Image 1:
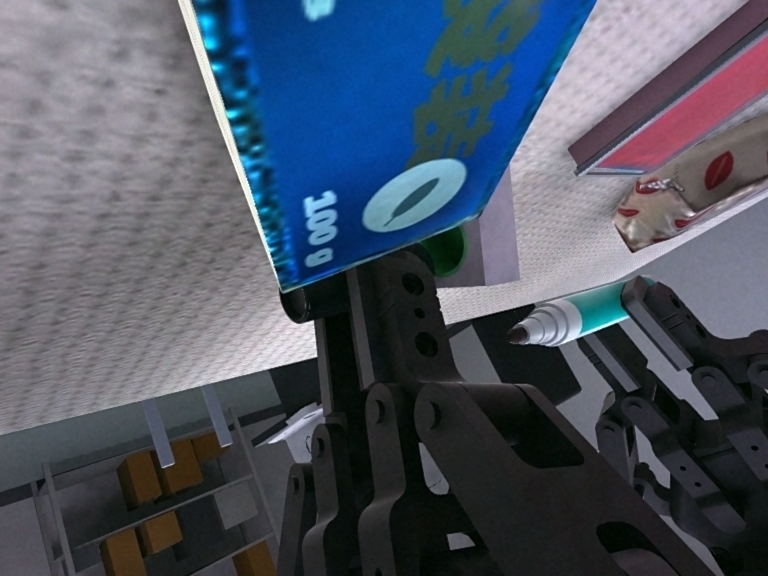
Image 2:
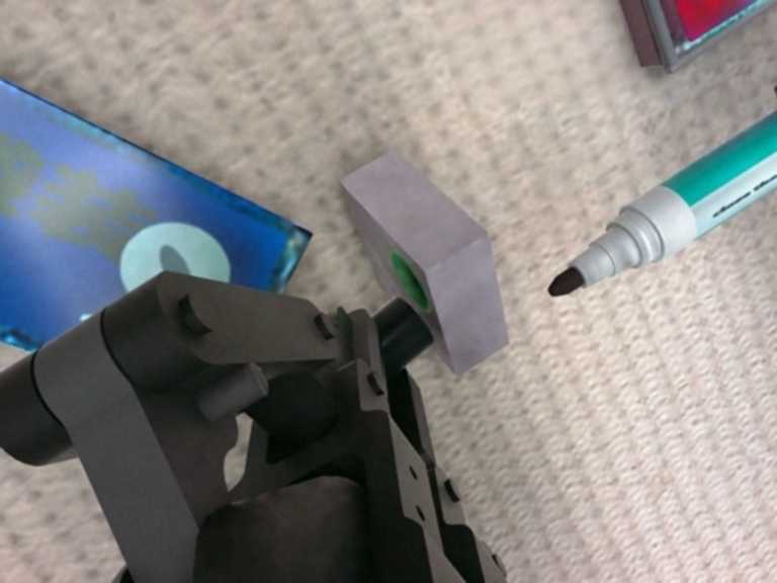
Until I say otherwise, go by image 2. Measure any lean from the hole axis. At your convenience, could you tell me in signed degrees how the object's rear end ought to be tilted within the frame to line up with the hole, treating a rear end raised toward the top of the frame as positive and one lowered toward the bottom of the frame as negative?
+7°
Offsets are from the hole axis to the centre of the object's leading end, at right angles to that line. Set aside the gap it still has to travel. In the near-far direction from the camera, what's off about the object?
It's too far from the camera.
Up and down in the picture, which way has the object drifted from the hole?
Down
